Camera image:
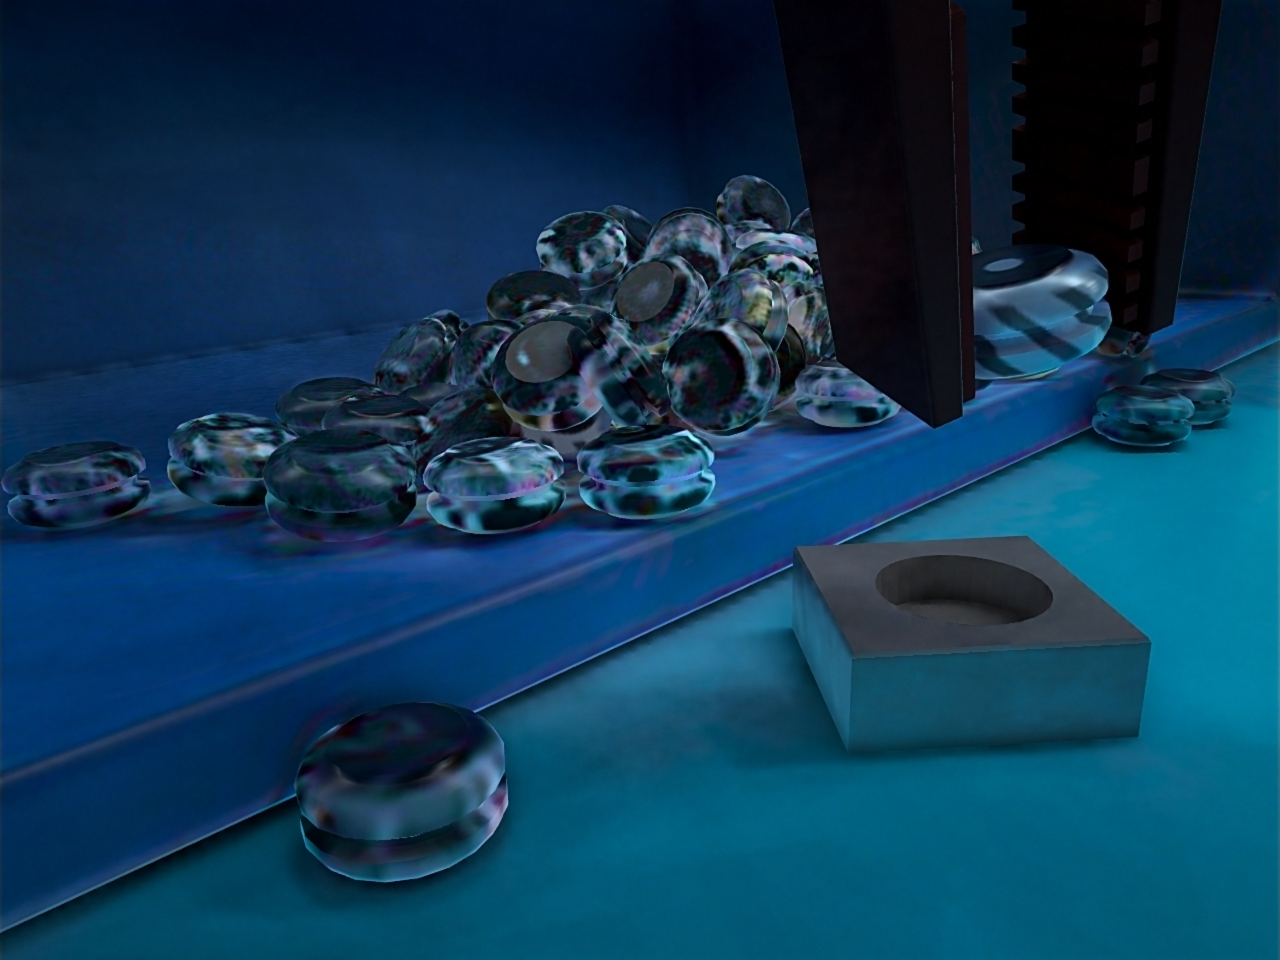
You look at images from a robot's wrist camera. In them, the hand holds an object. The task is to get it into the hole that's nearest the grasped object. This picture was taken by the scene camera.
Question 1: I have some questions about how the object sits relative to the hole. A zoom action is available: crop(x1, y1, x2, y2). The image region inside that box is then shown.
crop(630, 100, 1280, 750)
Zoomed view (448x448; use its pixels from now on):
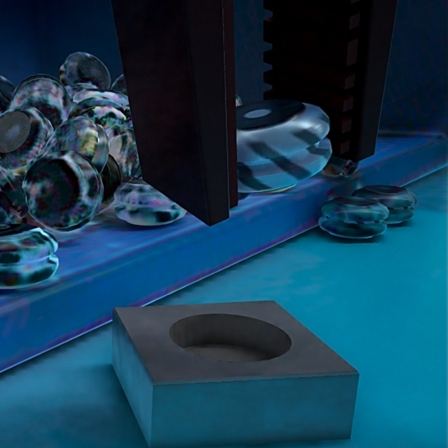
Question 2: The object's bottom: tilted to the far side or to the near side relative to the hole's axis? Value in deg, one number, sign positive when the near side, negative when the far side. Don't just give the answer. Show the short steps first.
If it were straight, the object would be seen about 79° from end-on
It's seen about 68° from end-on
Its upper end leans 79 - 68 = 11° to the near side, so its bottom points to the far side
So: -11
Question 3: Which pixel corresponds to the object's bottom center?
x=265, y=176
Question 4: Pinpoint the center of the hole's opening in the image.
x=228, y=335
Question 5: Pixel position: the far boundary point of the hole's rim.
x=231, y=314
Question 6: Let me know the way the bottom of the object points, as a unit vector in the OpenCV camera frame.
[0.27, 0.87, 0.40]
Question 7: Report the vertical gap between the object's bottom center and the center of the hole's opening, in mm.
32.3
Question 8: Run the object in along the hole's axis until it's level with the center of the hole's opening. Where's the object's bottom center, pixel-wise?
x=251, y=338
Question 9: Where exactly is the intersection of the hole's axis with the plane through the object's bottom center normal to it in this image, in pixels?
x=240, y=175
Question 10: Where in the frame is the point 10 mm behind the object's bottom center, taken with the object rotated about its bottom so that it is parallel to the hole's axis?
x=270, y=120
